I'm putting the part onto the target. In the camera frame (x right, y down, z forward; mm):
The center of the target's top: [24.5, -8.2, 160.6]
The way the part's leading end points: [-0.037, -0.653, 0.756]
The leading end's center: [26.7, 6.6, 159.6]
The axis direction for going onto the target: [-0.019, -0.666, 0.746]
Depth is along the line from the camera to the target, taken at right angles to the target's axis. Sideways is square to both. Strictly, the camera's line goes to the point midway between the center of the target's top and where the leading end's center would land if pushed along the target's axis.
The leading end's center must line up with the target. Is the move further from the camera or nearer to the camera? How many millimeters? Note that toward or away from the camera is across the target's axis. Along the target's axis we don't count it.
Nearer, 11 mm
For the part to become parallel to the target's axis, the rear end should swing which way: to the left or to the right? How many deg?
Left, 1°
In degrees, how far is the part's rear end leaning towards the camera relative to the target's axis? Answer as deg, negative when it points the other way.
1
